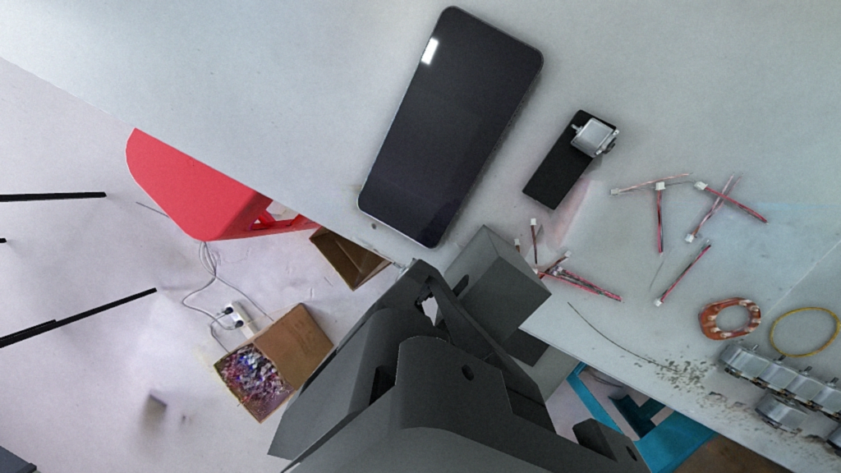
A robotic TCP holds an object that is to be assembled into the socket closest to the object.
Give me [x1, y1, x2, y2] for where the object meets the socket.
[370, 240, 480, 350]
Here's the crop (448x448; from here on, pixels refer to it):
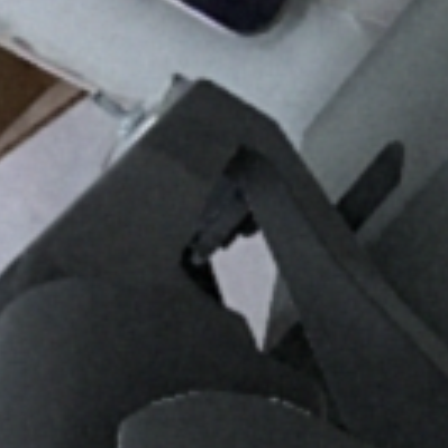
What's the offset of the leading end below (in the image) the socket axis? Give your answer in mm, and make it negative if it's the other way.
9.3
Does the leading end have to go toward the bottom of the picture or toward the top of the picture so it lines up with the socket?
Up
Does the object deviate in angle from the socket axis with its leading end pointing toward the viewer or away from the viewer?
Away
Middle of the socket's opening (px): (356, 204)
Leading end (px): (262, 215)
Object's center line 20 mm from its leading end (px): (152, 136)
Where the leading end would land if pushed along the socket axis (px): (319, 256)
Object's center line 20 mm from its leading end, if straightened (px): (151, 134)
